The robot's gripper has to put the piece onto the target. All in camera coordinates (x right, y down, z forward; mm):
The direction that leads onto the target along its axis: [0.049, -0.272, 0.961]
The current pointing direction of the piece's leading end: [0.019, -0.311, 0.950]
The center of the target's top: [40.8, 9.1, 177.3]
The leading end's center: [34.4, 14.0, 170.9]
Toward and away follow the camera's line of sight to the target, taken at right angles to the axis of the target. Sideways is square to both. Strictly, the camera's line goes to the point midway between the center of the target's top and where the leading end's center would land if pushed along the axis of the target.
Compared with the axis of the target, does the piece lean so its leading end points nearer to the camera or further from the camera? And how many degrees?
nearer, 3°
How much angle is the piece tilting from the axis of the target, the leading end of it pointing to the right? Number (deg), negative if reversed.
-1
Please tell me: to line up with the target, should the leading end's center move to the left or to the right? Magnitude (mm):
right, 6.8 mm
